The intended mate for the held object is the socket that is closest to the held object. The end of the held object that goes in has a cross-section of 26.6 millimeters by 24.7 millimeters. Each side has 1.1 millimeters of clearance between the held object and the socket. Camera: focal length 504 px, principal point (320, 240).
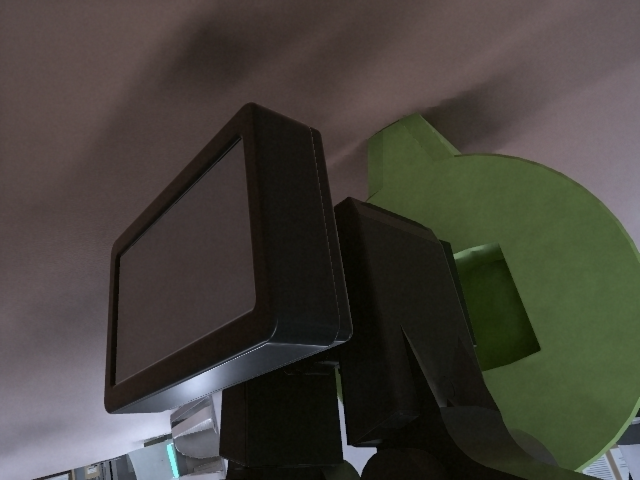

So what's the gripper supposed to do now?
Swing the held object's back end 3° toward the bottom of the picture and 17° to the near side, pivoting on its leading end. Shift the held object 7.3 mm to the near side. Then slide it straight in.

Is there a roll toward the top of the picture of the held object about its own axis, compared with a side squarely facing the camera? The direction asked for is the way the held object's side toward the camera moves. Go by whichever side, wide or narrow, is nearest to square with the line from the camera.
Yes

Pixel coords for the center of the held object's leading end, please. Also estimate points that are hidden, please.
(414, 311)

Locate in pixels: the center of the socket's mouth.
(457, 314)

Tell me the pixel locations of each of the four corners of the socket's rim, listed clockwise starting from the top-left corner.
(386, 281), (496, 237), (543, 354), (420, 389)

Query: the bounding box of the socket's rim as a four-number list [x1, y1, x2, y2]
[386, 237, 543, 389]

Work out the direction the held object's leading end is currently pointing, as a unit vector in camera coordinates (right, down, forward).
[0.76, 0.18, 0.63]

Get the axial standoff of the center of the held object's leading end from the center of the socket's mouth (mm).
7.7

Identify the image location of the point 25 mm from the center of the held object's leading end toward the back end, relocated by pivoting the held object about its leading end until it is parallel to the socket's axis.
(362, 307)

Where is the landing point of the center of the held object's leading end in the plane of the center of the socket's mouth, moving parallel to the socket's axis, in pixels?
(427, 312)

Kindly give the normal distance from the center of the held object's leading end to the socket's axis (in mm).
7.3
